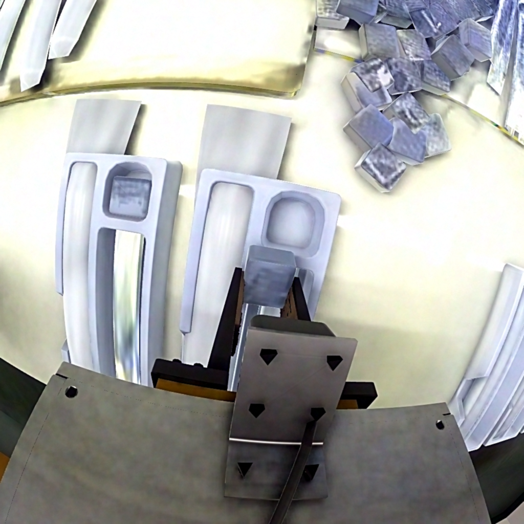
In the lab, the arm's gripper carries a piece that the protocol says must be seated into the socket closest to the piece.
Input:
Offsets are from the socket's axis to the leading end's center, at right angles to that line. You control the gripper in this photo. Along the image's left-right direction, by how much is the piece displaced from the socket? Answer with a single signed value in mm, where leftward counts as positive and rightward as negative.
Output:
+17.0 mm
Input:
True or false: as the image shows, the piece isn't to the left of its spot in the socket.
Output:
False
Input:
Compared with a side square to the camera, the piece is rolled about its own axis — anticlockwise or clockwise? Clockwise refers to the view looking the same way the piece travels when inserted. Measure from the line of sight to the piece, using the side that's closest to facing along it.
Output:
Clockwise
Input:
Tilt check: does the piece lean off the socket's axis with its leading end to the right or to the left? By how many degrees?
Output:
0°
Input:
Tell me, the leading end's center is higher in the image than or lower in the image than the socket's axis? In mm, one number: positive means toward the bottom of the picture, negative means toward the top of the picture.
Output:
+25.8
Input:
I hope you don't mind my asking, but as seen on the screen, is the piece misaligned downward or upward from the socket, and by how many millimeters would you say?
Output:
Downward, 25.8 mm
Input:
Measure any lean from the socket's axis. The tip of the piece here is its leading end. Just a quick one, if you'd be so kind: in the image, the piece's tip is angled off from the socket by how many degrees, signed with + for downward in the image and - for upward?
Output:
-20°
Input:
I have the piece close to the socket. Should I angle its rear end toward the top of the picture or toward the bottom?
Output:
Top
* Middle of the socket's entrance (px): (294, 226)
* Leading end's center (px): (267, 269)
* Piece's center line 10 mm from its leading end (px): (267, 278)
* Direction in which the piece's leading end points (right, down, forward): [0.01, -0.53, 0.85]
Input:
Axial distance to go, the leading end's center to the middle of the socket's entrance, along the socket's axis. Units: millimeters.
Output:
Unclear from nearly end-on: about 0 to 11 mm. A look from the side would settle it.
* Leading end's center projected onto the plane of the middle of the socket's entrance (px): (266, 266)
